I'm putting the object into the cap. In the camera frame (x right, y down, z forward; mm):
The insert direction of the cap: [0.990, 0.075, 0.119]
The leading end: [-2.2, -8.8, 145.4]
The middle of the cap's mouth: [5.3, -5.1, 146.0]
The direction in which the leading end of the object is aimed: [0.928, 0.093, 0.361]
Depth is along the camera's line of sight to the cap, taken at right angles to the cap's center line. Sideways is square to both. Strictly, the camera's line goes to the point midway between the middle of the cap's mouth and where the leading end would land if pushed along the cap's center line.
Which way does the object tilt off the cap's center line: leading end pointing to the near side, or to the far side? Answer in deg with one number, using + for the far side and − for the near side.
14.3
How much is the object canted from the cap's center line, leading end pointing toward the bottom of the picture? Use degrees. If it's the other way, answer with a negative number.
2.0
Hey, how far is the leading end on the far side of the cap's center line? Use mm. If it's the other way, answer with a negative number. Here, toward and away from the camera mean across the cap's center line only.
0.5
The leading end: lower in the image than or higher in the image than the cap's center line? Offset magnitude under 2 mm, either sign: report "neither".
Higher
